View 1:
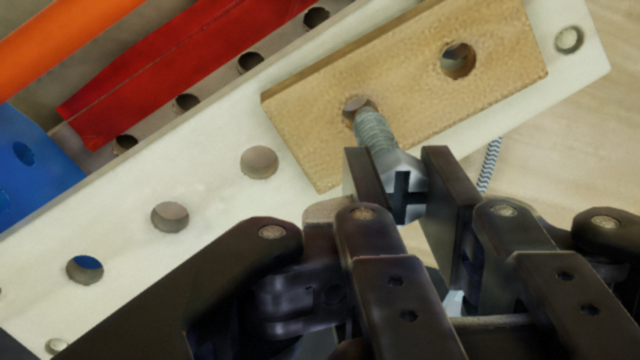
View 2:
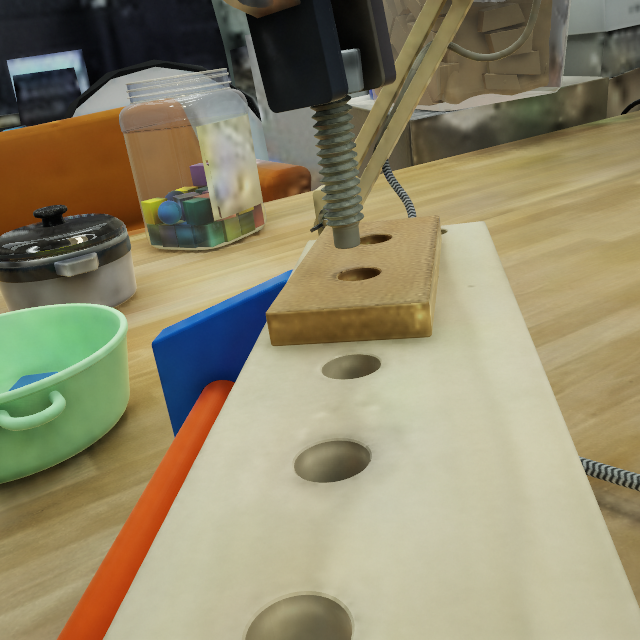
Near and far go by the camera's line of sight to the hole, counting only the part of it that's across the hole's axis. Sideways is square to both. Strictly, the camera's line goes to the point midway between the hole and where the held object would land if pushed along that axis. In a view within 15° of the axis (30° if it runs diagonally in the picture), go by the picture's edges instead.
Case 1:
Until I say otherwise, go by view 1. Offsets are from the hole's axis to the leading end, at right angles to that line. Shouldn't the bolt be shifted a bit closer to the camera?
No
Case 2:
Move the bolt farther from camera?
Yes
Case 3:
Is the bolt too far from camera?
No
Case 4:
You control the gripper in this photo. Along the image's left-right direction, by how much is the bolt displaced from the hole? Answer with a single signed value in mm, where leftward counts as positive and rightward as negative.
-1.5 mm
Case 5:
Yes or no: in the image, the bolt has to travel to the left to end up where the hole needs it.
Yes
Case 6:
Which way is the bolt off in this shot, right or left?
It's off to the right.
